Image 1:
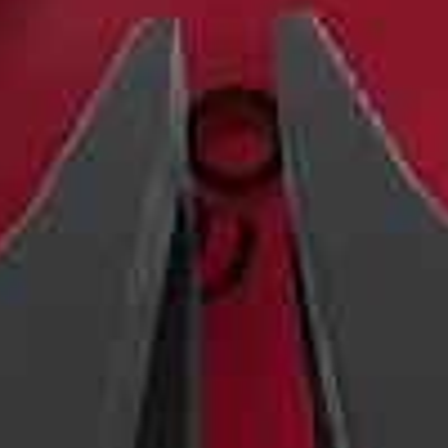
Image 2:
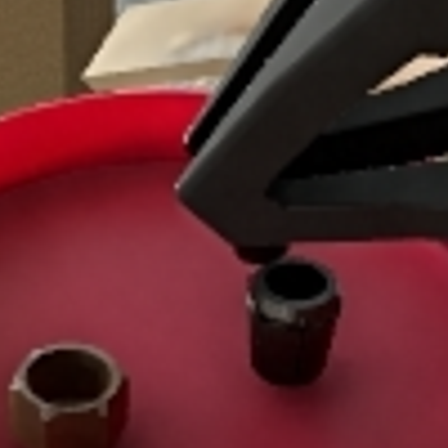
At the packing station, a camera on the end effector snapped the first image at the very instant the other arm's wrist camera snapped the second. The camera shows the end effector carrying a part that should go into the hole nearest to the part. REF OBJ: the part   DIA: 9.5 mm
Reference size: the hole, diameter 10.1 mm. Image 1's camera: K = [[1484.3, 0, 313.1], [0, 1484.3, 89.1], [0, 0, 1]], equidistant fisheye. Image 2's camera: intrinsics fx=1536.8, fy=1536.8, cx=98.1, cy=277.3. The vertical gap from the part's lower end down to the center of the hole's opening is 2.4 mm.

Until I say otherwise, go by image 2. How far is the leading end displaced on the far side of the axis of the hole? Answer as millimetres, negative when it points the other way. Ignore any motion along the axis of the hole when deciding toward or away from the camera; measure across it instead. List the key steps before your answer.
Leading end at (262, 245), hole at (295, 281)
Gap along the axis ≈ 2.4 mm
Pushed straight in, it lands at (261, 256)
Its miss has a component of 21.6 px further from the camera
Scale that way ≈ 3.69 px/mm
Offset = 21.6 / 3.69 = 5.9 mm
=> 5.9

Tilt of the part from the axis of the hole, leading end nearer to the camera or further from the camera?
Further

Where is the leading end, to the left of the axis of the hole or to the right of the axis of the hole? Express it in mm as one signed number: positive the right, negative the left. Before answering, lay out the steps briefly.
Leading end at (262, 245), hole at (295, 281)
Gap along the axis ≈ 2.4 mm
Pushed straight in, it lands at (261, 256)
Its miss has a component of 36.3 px to the left
Scale that way ≈ 6.08 px/mm
Offset = 36.3 / 6.08 = 6.0 mm
=> -6.0
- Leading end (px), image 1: (243, 169)
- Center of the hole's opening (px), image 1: (185, 236)
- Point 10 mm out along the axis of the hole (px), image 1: (200, 243)
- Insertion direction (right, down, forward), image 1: [-0.22, 0.03, 0.98]
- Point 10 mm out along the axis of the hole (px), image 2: (301, 232)
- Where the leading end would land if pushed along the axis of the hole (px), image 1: (239, 168)

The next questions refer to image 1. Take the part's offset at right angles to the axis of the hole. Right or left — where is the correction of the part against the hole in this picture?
Left

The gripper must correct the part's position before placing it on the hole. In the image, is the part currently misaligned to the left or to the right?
To the right
